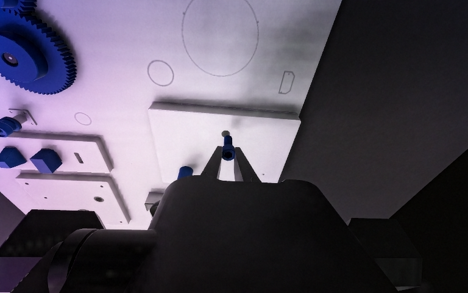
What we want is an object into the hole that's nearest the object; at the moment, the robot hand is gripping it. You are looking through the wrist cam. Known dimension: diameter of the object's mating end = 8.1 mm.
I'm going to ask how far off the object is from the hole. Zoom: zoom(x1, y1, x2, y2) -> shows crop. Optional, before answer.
zoom(170, 90, 270, 190)
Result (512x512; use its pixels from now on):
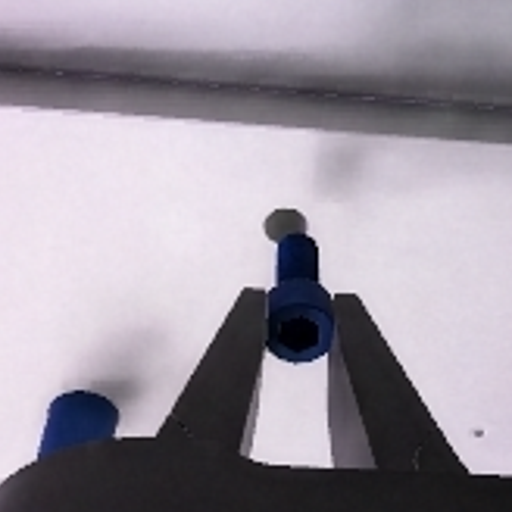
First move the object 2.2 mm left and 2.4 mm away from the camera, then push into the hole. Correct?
Not yet. Tilt the object's back end 6 deg away from the camera, pivoting on its leading end. Then make that move, and slide it straight in.
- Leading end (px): x=297, y=249
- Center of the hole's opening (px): x=286, y=226
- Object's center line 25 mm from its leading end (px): x=298, y=323
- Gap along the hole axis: 11.1 mm
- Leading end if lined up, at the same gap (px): x=286, y=259
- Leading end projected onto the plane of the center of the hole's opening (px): x=296, y=216
